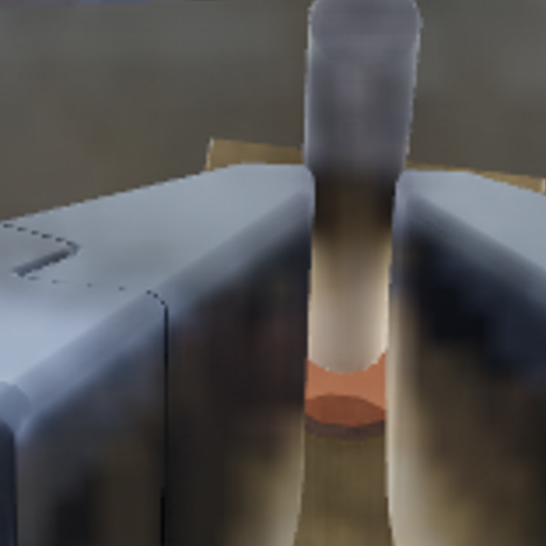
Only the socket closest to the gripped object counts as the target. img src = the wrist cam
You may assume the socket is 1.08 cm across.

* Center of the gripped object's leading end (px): (342, 337)
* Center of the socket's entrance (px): (348, 344)
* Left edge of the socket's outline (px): (259, 335)
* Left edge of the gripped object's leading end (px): (297, 333)
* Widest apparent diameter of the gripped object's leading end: 92 px
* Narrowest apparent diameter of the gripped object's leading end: 79 px
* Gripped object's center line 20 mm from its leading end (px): (355, 156)
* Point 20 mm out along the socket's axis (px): (364, 187)
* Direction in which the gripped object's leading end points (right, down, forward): [0.02, 0.52, 0.85]
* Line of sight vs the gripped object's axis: 29°
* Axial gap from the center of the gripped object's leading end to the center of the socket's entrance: 0.0021 m
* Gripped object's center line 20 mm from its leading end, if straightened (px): (358, 176)
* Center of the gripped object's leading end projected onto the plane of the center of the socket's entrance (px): (341, 352)

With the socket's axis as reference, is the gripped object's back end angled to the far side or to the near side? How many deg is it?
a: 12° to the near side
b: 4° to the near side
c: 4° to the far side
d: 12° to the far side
c

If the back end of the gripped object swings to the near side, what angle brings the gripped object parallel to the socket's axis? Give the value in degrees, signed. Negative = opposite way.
4

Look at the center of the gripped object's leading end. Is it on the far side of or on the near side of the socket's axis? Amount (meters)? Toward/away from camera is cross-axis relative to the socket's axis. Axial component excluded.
0.0006 m to the near side

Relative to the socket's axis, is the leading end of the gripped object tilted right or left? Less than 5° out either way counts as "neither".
neither

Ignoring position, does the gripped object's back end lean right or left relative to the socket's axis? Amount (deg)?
1° left
